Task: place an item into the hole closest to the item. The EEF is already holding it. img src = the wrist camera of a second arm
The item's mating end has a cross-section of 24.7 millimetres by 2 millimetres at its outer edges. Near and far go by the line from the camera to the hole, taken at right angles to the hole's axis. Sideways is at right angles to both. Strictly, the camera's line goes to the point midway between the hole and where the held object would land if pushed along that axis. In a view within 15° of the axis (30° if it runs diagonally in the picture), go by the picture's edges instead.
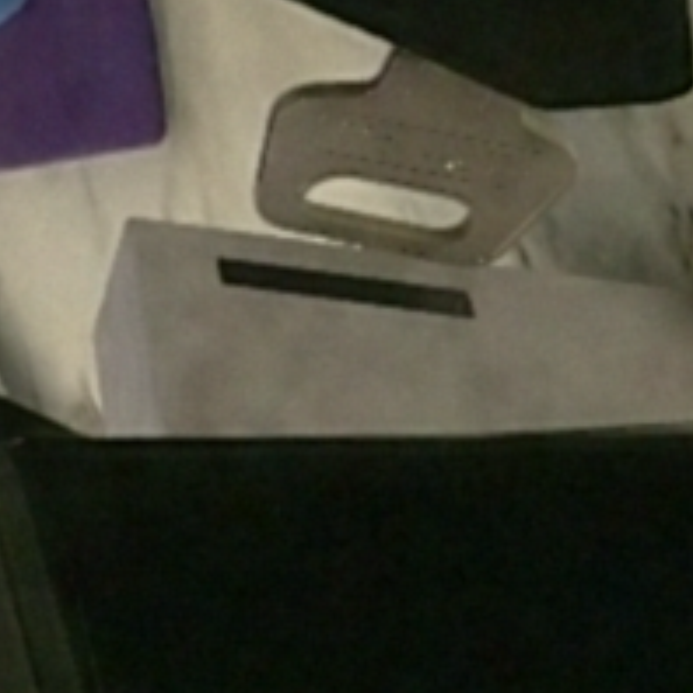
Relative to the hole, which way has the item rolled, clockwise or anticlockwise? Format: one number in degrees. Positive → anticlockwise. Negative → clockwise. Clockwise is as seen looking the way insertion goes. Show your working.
Across its leading end, its midline runs from (251, 216) to (480, 265)
Matched to the hole, that would run from (252, 221) to (479, 261)
So it's rolled about 3° clockwise
Answer: -3
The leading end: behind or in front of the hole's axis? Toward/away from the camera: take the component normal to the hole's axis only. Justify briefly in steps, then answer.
Leading end at (365, 241), hole at (343, 287)
Gap along the axis ≈ 24.9 mm
Pushed straight in, it lands at (304, 386)
Its miss has a component of 105.9 px toward the viewer
Scale that way ≈ 7.5 px/mm
Offset = 105.9 / 7.5 = 14.1 mm
Answer: In front
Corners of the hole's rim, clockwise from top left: (214, 255), (467, 290), (477, 320), (220, 284)
